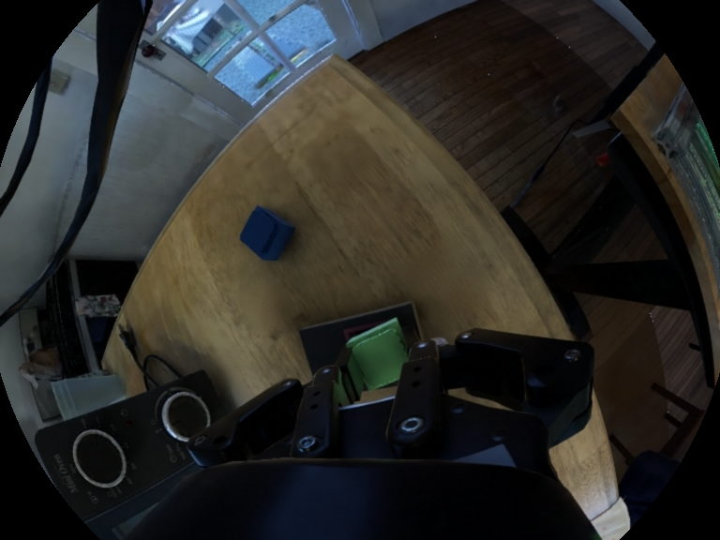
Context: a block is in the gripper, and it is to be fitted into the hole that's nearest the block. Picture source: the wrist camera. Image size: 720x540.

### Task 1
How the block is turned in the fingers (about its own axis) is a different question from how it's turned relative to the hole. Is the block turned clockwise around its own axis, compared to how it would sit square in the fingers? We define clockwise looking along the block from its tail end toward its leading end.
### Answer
No
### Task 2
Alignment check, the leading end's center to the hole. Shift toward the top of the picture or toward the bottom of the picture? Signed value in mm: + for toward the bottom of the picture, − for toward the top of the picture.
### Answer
+3
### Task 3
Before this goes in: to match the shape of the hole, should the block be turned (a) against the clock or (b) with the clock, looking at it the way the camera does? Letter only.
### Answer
b
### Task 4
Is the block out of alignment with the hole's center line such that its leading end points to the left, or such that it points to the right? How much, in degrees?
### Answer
Left, 8°
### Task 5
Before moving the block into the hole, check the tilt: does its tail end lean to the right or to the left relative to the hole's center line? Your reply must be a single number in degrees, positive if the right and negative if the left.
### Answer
+8
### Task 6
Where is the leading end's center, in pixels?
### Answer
(384, 350)
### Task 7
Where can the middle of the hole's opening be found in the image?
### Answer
(377, 350)
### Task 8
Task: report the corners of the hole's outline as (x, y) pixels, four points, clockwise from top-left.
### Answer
(347, 332), (394, 322), (406, 368), (360, 376)
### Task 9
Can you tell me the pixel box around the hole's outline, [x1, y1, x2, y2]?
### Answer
[347, 322, 406, 376]
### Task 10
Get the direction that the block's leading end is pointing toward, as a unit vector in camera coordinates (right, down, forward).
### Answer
[0.14, 0.09, 0.99]
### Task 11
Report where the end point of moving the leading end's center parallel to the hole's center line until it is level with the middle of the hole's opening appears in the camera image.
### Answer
(385, 347)
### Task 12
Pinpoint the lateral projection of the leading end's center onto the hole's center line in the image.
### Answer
(375, 353)
